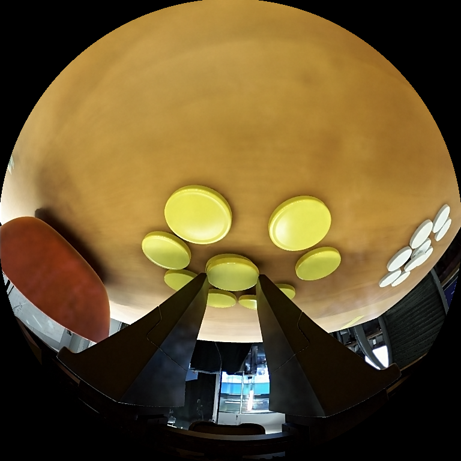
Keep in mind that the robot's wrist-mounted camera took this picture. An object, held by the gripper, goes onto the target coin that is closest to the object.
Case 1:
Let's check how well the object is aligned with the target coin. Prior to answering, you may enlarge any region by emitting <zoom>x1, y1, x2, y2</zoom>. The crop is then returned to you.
<zoom>190, 210, 290, 310</zoom>
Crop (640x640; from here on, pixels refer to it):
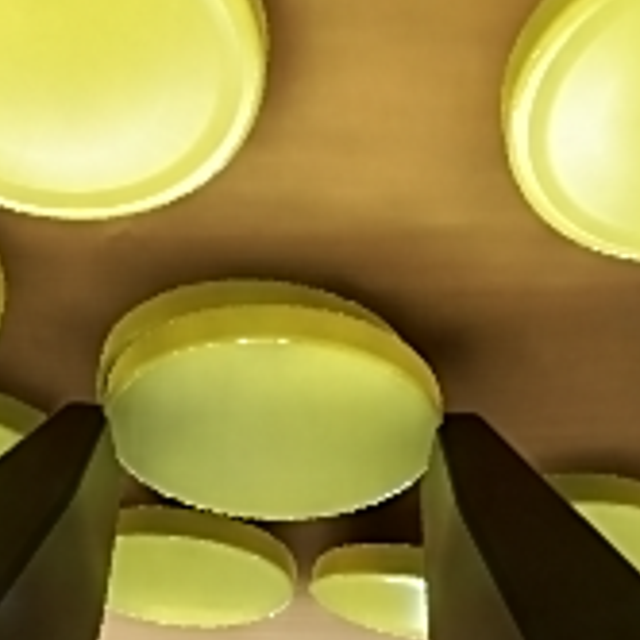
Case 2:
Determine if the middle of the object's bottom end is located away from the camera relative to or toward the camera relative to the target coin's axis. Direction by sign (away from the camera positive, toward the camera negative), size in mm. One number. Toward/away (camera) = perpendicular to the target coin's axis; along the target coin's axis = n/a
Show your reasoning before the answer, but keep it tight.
Leading end at (273, 406), target coin at (254, 412)
Gap along the axis ≈ 1.1 mm
Pushed straight on, it lands at (274, 396)
Its miss has a component of 17.7 px toward the camera
Scale that way ≈ 6.27 px/mm
Offset = 17.7 / 6.27 = 2.8 mm
Answer: -2.8
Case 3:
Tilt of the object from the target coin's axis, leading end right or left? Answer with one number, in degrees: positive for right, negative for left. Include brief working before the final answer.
Leading end at (273, 406)
10 mm back along its center line: (268, 509)
If it were straight, that would be at (266, 509)
The difference has a component of 2.0 px right
At about 12.6 px/mm, that's 2.0 / 12.6 = 0.2 mm
Its rear end leans asin(0.2 / 10) = 1° that way, so its leading end points left
Answer: -1
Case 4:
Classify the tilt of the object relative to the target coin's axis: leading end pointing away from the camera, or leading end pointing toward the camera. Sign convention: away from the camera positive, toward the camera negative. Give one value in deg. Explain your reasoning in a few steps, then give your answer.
Leading end at (273, 406)
10 mm back along its center line: (268, 509)
If it were straight, that would be at (266, 509)
The difference has a component of 0.6 px toward the camera
At about 5.71 px/mm, that's 0.6 / 5.71 = 0.1 mm
Its rear end leans asin(0.1 / 10) = 1° that way, so its leading end points away from the camera
Answer: +1
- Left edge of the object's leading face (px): (107, 395)
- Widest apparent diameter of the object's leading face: 332 px
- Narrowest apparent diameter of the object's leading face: 186 px
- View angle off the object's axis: 56°
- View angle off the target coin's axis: 57°
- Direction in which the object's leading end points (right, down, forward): [0.05, -0.65, 0.76]
